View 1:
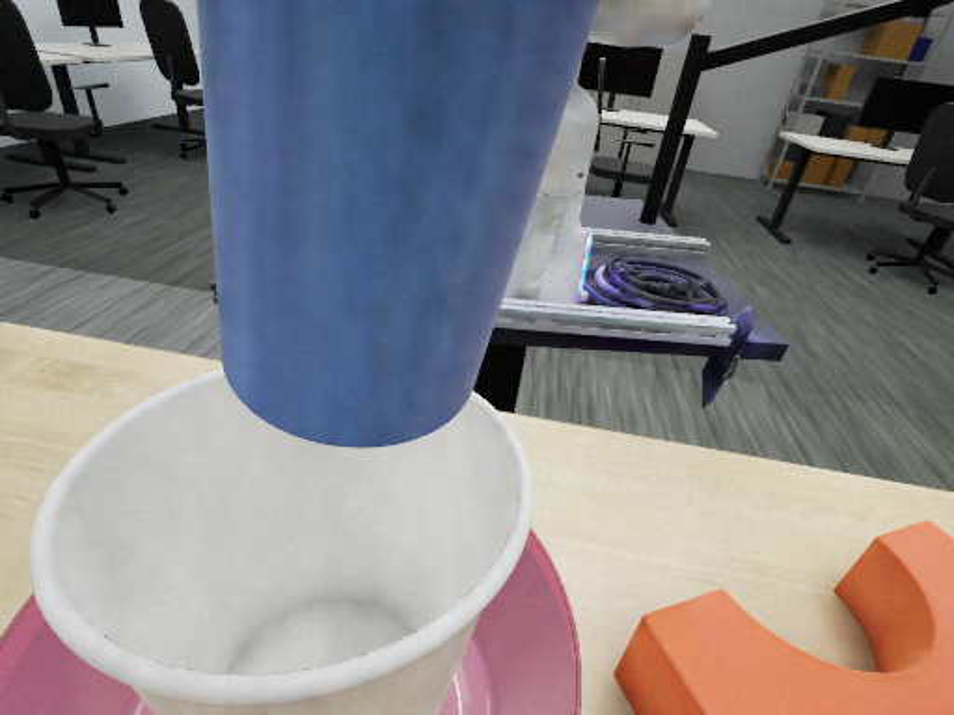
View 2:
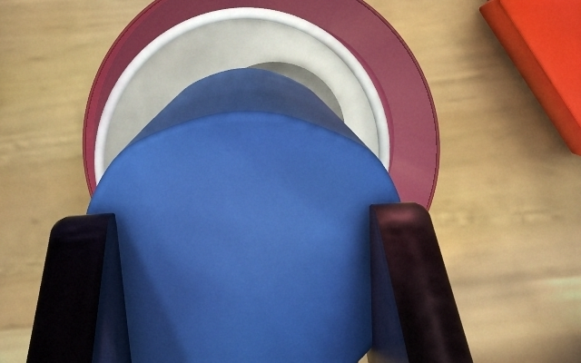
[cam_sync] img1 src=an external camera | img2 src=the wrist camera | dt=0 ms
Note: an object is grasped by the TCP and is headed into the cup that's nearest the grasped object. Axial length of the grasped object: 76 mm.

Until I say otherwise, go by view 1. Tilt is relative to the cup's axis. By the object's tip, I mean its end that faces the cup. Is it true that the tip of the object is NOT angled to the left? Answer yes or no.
no

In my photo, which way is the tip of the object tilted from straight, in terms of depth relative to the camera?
Away from the camera

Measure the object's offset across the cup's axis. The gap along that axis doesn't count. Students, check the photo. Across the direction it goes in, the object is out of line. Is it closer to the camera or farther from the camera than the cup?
Farther

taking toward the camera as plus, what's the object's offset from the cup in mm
-1.7 mm

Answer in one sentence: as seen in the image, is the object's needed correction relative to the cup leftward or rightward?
Its needed correction is leftward.
